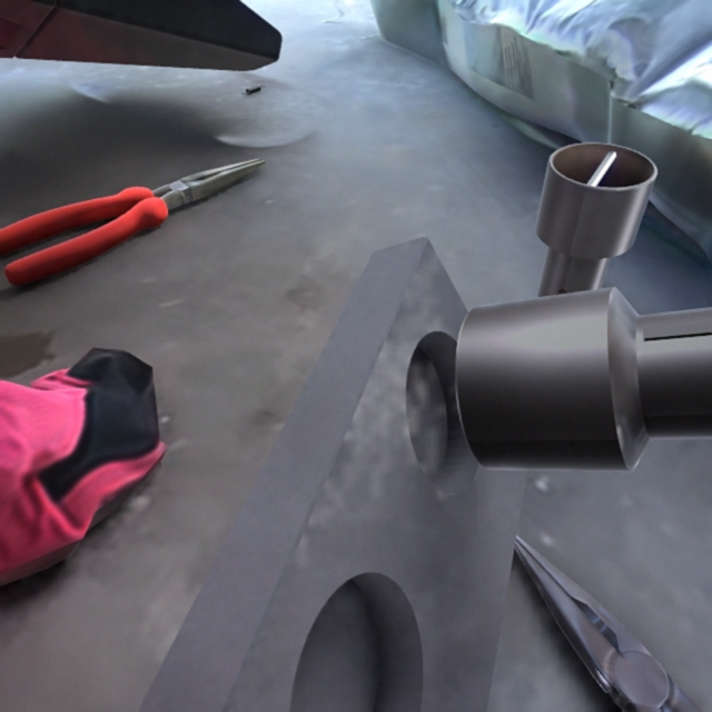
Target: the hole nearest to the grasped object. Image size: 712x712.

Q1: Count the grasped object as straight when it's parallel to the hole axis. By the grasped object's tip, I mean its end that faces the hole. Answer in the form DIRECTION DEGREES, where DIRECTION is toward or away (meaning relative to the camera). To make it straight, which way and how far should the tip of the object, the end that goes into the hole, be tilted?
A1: away 4
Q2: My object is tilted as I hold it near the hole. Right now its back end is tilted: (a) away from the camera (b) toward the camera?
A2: a
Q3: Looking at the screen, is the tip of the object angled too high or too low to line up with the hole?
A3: Too high
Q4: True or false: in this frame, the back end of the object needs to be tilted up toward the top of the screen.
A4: True
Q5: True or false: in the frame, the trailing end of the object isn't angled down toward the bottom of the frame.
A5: False
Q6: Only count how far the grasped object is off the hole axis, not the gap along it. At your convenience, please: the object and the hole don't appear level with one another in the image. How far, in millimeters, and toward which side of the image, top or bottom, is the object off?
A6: Toward the top, 5.0 mm
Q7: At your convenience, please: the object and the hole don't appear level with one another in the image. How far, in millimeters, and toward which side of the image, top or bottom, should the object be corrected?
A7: Toward the bottom, 5.0 mm
